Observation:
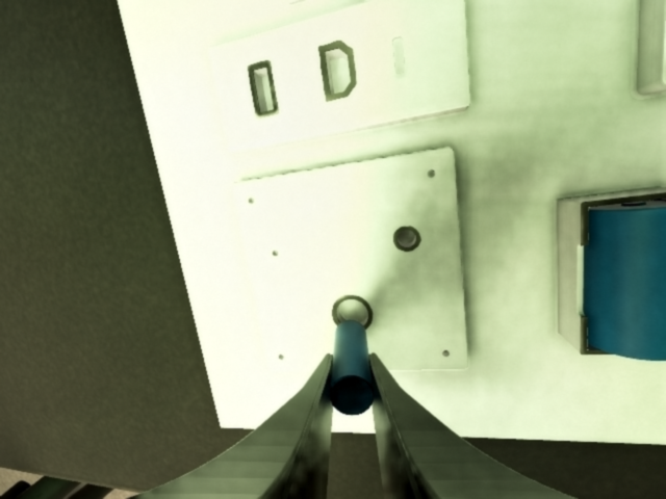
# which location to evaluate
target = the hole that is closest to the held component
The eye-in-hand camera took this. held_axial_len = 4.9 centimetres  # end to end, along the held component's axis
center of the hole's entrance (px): (352, 314)
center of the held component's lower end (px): (350, 334)
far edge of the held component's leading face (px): (346, 347)
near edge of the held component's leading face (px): (355, 320)
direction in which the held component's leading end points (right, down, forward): [0.05, -0.18, 0.98]
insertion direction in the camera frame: [0.20, -0.21, 0.96]
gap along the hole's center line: 0.0064 m
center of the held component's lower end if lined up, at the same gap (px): (350, 319)
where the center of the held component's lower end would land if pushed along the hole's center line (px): (352, 328)

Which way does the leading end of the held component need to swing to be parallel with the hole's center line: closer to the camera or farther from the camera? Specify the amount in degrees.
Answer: 4 deg closer

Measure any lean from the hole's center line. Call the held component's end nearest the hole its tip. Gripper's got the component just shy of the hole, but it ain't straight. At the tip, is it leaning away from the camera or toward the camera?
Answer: Away

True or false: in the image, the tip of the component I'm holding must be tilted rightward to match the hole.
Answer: True

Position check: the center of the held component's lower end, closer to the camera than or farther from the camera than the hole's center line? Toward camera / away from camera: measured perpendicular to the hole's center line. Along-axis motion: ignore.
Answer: farther

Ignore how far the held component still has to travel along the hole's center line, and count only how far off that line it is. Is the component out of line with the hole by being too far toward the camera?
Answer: No
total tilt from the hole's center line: 9 deg
